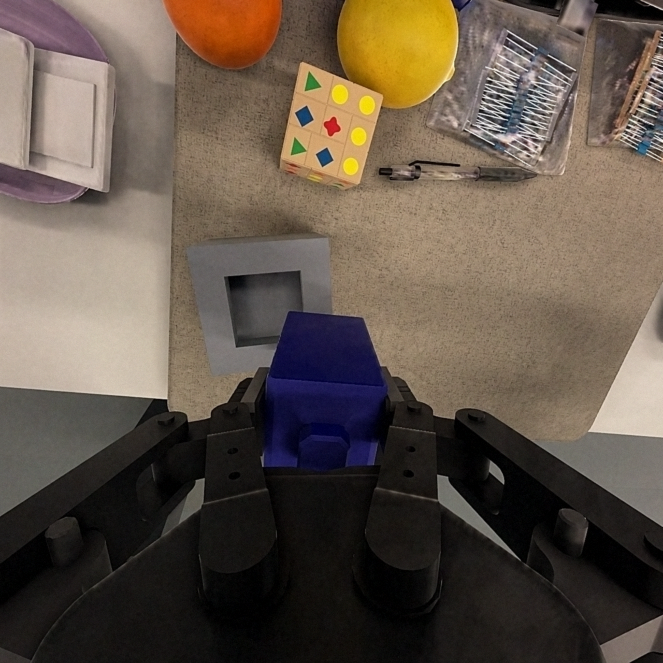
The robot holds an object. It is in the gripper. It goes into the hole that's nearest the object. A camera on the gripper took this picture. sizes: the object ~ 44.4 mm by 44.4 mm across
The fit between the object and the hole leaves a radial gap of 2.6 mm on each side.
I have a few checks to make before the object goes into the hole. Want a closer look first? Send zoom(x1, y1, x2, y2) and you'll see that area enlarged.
zoom(130, 220, 460, 550)
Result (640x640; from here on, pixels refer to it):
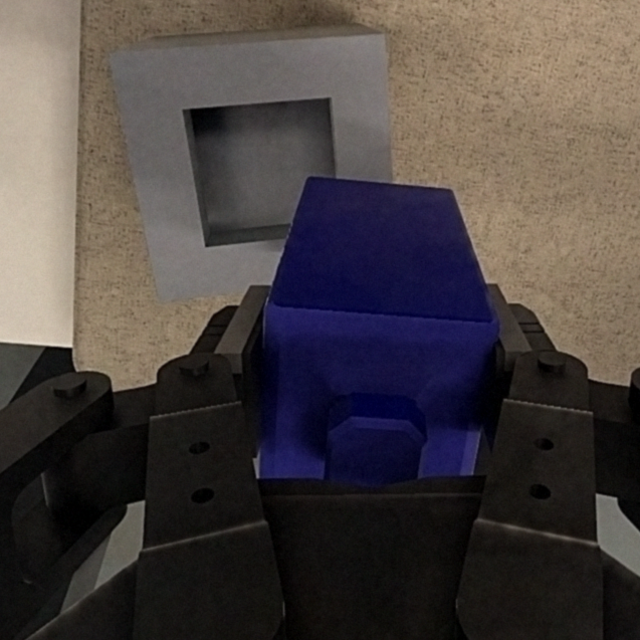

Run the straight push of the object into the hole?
Not yet. Swing the object's tail end 8° to the right, pivoting on its leading end. Twist it 9° anticlockwise, as seen from its tail end. Move the object 30.2 mm to the left and 19.9 mm toward the viewer. Then guide it straight in.

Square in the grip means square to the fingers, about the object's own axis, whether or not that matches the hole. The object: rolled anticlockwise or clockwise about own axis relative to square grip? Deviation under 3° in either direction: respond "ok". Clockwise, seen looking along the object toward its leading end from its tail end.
Clockwise

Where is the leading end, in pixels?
(373, 248)

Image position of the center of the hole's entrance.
(267, 174)

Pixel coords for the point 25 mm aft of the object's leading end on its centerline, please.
(373, 286)

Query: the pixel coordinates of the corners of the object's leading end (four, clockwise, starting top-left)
(306, 174), (454, 188), (435, 316), (298, 305)

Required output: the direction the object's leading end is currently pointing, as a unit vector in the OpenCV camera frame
[-0.02, -0.36, 0.93]

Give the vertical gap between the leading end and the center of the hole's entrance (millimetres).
34.7

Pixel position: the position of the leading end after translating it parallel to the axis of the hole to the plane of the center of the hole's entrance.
(360, 212)
